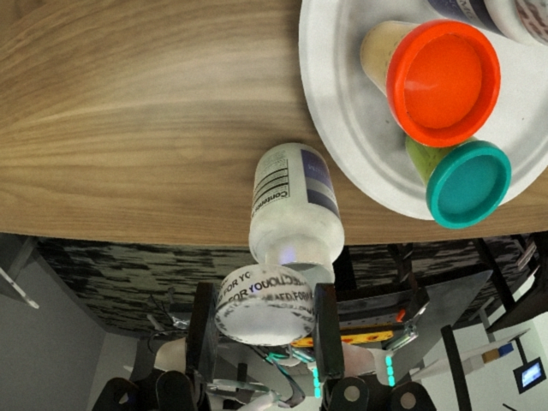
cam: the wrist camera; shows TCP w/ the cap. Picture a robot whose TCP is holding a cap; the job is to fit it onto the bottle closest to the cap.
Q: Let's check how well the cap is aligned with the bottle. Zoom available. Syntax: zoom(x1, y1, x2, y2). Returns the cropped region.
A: zoom(160, 160, 370, 370)
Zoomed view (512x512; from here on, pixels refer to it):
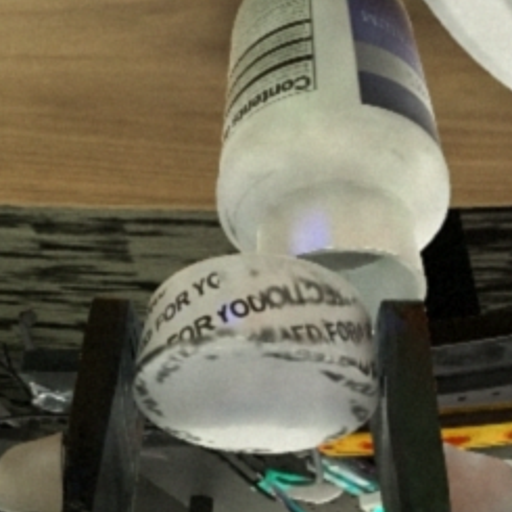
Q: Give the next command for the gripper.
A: Tilt the cap's rear end 5.2° away from the viewer, pivoting on its leading end. Move the cap 1.41 cm to the right and 0.05 cm toward the viewer. Then push it straight on.
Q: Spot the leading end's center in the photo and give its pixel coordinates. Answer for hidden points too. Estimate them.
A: (258, 319)
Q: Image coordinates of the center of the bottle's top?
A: (339, 298)
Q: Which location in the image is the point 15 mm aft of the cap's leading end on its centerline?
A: (255, 394)
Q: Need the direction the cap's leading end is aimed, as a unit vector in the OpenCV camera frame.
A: [0.02, -0.59, 0.80]
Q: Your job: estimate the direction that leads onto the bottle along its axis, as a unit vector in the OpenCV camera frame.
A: [0.01, -0.66, 0.75]
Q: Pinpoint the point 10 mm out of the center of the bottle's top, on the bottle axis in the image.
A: (342, 348)
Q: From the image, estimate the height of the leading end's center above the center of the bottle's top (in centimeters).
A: 0.37 cm
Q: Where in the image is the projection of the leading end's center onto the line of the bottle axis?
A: (340, 316)
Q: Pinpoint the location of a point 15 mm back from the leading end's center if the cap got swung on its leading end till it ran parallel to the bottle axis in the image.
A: (256, 398)
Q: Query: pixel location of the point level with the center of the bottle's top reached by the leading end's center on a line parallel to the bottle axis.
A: (259, 301)
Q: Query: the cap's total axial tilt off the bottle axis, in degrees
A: 5.3°
